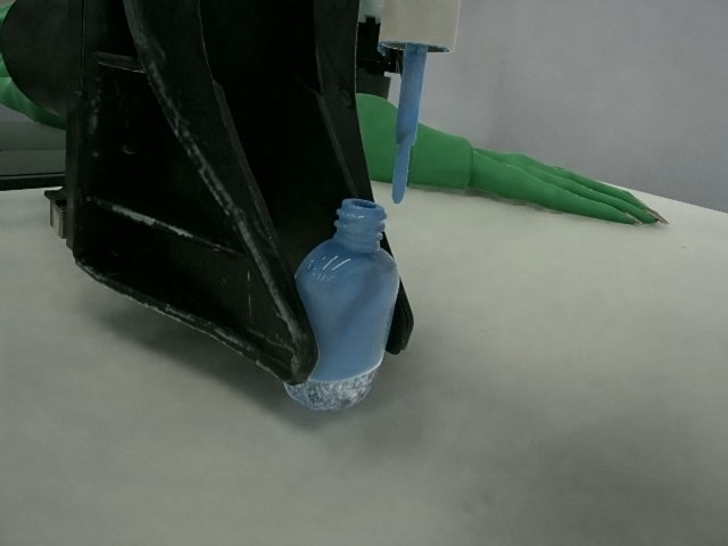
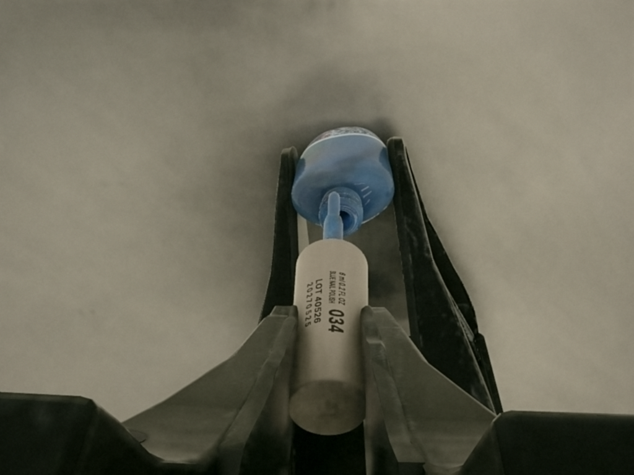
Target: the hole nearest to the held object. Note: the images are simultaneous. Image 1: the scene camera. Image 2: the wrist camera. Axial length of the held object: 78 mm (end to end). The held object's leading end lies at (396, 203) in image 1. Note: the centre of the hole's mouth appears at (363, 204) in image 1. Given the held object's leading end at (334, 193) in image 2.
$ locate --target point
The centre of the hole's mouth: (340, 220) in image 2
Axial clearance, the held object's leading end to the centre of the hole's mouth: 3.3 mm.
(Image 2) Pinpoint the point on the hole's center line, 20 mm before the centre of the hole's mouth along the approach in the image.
(338, 255)
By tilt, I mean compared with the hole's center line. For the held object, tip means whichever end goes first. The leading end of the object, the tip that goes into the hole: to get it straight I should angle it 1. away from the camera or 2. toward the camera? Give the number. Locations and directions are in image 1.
1
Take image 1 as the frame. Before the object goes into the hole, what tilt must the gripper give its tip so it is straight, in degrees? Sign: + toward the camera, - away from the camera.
-4°
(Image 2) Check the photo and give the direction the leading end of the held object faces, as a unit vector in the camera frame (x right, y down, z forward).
[0.04, -0.56, 0.83]
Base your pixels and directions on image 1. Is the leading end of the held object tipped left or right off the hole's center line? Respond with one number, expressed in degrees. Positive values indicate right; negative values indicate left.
4
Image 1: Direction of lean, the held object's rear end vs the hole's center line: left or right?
left
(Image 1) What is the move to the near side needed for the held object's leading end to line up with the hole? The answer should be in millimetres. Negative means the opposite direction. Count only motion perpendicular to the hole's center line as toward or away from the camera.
-6.4
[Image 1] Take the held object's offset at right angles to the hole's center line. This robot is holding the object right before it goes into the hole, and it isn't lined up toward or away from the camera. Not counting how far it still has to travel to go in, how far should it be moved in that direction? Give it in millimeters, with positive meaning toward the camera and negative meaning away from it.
-6.4 mm
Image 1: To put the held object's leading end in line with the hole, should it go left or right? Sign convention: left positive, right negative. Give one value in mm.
7.8
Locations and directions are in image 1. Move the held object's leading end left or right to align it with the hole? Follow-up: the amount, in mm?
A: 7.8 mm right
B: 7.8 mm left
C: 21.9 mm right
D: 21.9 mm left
B
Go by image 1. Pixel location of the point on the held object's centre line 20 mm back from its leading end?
(407, 115)
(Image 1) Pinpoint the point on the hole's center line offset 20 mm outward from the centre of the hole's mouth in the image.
(378, 122)
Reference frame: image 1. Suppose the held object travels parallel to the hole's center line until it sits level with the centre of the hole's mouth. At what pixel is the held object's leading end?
(394, 216)
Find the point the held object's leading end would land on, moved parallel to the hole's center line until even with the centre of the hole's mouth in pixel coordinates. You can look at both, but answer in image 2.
(334, 188)
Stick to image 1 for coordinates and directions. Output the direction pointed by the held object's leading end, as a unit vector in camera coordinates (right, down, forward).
[-0.11, 0.96, 0.28]
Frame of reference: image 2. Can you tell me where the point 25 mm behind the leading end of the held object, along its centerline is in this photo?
(332, 245)
